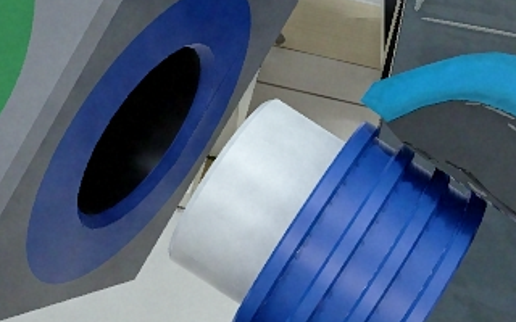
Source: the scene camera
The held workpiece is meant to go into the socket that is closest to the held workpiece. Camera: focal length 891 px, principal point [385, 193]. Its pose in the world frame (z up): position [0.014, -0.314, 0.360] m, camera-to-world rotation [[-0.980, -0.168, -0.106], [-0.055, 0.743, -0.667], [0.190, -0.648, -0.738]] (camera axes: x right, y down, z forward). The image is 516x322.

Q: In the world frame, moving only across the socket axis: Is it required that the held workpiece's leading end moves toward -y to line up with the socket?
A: No
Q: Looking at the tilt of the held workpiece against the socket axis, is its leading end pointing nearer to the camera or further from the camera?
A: Nearer
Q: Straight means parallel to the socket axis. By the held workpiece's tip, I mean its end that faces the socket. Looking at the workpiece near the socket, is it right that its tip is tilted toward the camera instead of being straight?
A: Yes
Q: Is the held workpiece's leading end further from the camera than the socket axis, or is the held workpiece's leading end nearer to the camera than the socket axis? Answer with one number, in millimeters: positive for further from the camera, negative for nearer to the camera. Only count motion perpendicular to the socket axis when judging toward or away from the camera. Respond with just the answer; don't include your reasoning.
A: 0
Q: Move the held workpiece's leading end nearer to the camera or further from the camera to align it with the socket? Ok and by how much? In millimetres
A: 0 mm
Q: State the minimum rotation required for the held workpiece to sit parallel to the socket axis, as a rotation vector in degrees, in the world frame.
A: [3, 5, -4]
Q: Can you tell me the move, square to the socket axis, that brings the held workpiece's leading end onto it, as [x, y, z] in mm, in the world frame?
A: [0.4, 0.7, -0.4]
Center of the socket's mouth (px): [150, 137]
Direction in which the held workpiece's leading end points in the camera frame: [-0.84, -0.54, -0.02]
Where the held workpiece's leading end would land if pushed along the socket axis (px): [153, 133]
